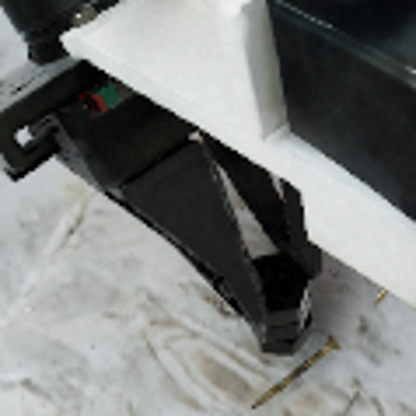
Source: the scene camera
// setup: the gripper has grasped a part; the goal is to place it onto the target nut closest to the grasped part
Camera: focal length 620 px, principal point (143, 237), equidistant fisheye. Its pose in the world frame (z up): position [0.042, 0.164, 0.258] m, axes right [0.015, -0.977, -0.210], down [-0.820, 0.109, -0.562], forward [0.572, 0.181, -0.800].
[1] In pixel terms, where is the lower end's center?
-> (274, 297)
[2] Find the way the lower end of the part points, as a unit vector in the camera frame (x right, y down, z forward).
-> [0.19, 0.51, 0.84]
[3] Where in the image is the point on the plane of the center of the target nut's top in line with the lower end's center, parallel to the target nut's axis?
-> (275, 300)
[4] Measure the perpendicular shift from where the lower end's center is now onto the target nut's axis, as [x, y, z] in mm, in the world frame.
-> [0.6, -0.5, 0.0]
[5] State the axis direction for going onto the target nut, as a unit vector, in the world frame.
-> [0.00, 0.00, -1.00]
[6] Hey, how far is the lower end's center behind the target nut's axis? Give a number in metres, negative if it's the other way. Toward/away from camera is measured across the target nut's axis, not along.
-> -0.0006
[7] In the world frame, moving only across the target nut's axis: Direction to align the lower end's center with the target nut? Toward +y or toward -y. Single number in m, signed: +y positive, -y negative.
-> -0.0005
